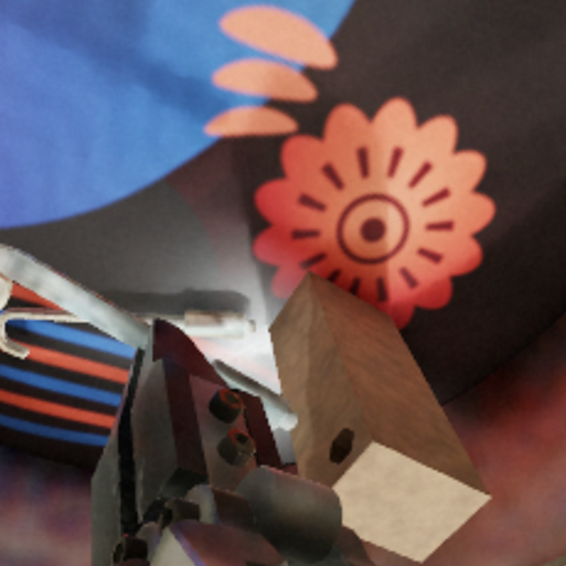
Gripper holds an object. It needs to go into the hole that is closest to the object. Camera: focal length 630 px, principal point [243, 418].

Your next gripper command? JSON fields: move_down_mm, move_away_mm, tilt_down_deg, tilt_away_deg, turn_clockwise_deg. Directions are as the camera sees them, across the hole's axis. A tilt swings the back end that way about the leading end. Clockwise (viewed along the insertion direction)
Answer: {"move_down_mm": 0.3, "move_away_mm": -6.2, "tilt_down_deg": 4, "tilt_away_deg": -8, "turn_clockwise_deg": 0}
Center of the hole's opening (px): [341, 446]
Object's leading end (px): [294, 423]
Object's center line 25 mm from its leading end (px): [200, 370]
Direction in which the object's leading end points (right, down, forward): [0.85, 0.47, 0.22]
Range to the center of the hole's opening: 14.5 cm
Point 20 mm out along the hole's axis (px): [267, 412]
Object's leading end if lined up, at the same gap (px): [304, 429]
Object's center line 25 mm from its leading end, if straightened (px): [199, 379]
